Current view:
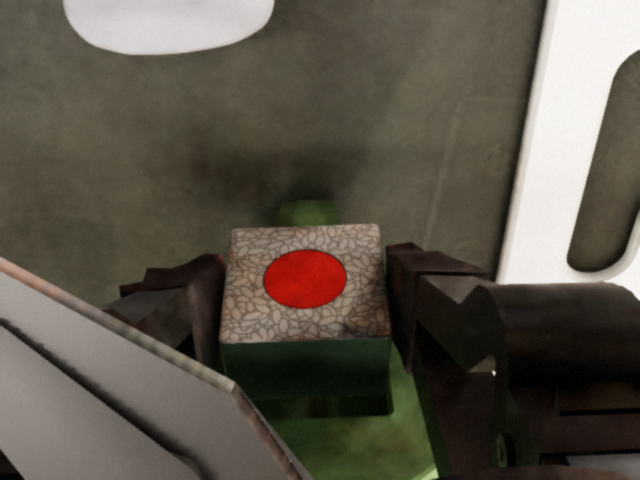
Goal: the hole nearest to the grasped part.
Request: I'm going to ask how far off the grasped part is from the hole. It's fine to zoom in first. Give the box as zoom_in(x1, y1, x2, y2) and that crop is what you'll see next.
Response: zoom_in(160, 150, 490, 480)
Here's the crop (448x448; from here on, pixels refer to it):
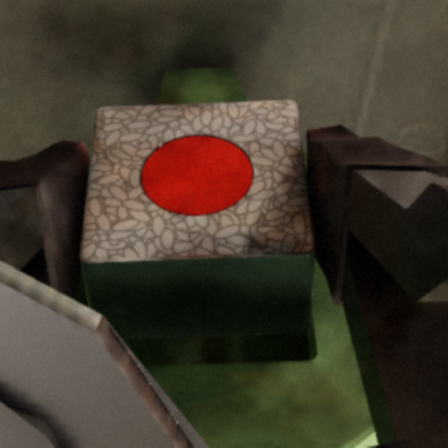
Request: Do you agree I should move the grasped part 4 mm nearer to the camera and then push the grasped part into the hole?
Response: No. Tilt the grasped part's back end 4° further from the camera, pivoting on its leading end. Then make that move, and slide it straight in.
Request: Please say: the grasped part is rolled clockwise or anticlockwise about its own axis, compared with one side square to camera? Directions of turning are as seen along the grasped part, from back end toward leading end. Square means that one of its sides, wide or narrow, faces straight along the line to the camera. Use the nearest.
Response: clockwise
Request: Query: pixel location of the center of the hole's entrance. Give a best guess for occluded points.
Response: (202, 279)
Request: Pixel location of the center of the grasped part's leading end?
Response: (202, 254)
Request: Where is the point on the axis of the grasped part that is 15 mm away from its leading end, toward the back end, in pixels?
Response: (198, 196)
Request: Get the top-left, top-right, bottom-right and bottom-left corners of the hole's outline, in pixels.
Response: (105, 211), (298, 204), (318, 360), (89, 368)
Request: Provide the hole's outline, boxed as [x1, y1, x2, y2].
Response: [89, 204, 318, 368]
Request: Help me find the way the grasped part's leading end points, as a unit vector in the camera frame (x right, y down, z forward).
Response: [0.03, 0.74, 0.67]
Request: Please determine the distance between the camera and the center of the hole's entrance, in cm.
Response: 17.0 cm
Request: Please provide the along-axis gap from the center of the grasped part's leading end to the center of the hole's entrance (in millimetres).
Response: 2 mm
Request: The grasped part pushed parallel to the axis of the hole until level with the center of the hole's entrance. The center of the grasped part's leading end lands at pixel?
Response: (202, 261)
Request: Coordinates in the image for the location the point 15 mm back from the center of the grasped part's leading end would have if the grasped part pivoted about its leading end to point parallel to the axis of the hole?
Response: (198, 191)
